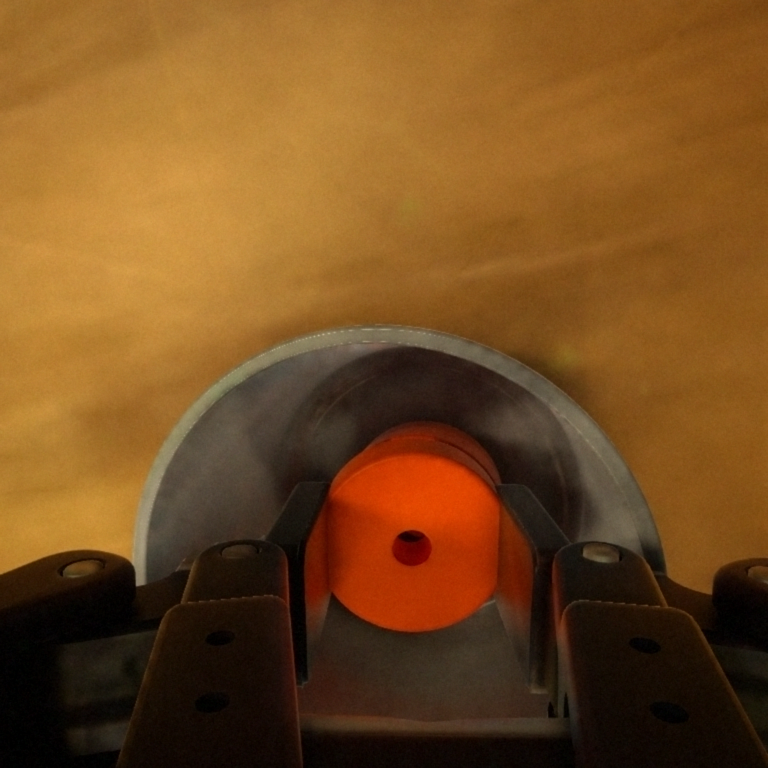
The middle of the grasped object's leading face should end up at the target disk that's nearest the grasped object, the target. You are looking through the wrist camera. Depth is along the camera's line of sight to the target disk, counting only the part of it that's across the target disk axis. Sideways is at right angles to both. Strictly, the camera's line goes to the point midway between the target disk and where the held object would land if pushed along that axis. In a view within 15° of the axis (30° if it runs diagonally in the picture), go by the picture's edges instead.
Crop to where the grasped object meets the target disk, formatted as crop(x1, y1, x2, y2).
crop(250, 360, 540, 650)
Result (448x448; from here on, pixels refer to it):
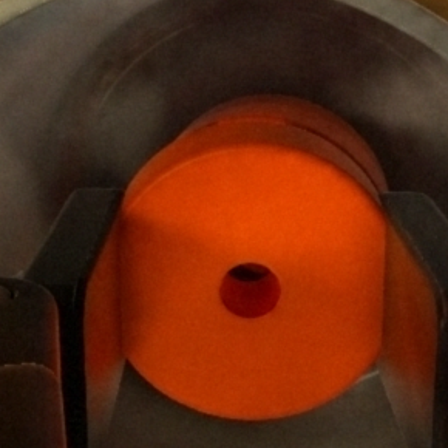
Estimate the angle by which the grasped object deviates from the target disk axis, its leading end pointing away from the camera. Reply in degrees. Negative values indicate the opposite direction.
-1
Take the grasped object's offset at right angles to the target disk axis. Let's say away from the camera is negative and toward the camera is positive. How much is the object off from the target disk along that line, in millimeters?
+1.5 mm
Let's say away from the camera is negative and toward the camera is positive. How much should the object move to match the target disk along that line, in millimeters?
-1.5 mm
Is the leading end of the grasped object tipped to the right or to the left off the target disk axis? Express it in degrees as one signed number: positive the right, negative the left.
-11
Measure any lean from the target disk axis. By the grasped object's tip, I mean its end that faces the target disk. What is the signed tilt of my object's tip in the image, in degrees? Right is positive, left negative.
-11°
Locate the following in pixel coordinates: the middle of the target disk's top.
(258, 248)
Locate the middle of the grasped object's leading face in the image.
(250, 252)
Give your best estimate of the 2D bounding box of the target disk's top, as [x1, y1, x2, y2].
[130, 118, 393, 372]
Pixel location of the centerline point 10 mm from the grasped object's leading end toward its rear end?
(252, 288)
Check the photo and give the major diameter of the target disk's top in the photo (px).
271 px
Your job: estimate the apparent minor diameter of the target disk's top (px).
250 px
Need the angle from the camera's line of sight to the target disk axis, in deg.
21°
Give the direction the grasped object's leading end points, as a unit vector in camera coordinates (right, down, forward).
[0.02, -0.22, 0.97]
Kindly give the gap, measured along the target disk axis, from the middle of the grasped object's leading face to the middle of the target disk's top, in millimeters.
6.3 mm
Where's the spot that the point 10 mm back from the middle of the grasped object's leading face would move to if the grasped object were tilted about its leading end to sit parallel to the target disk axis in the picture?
(238, 281)
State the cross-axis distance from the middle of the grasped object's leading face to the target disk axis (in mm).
1.6 mm
